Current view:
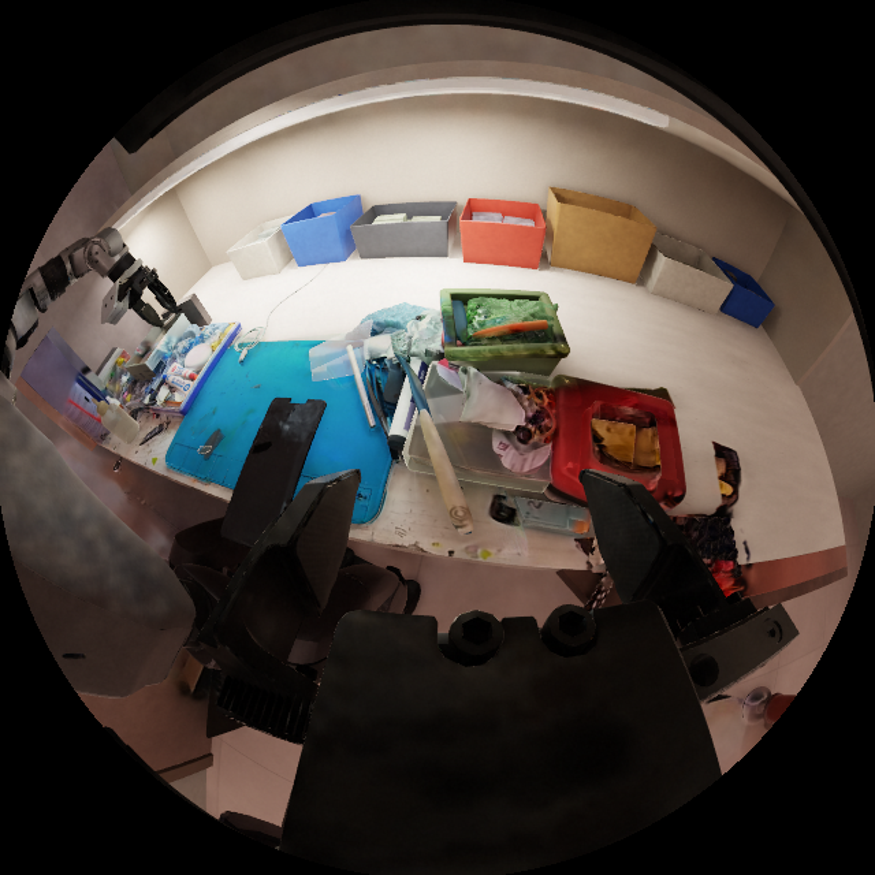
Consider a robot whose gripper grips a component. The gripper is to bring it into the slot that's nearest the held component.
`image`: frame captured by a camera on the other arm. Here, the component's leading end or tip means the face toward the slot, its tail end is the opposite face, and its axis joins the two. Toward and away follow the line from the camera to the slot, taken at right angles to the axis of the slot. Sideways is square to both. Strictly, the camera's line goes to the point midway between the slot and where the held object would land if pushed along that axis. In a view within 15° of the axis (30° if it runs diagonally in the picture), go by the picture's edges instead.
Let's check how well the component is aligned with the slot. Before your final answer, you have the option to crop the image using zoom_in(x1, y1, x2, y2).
zoom_in(110, 250, 250, 390)
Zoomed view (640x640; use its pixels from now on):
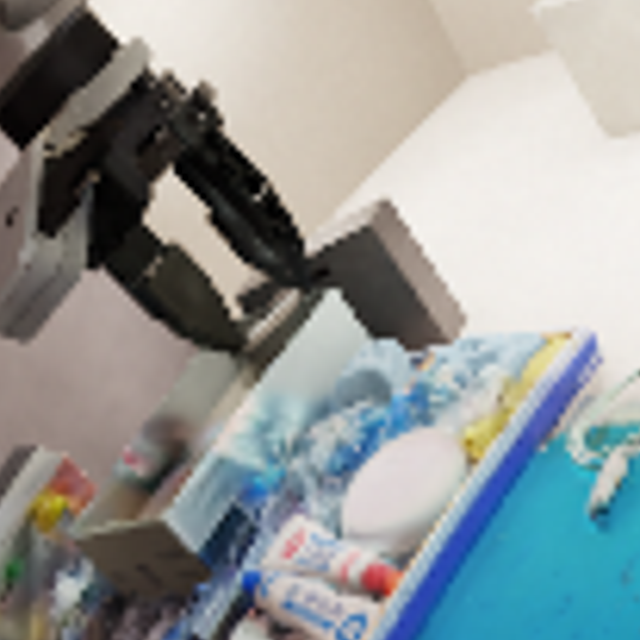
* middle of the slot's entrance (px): [294, 288]
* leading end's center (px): [281, 305]
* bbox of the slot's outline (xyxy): [259, 265, 331, 310]
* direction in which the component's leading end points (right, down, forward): [-0.26, -0.83, 0.49]
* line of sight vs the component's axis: 40.7°

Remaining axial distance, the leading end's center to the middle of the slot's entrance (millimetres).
Unclear at this size: probably 0 to 37 mm. A closer look would help.
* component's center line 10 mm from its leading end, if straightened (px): [270, 322]
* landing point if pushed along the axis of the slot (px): [311, 261]

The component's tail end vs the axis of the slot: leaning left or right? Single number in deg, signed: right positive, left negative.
3.5

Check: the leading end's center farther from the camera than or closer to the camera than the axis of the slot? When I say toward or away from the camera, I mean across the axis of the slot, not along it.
closer
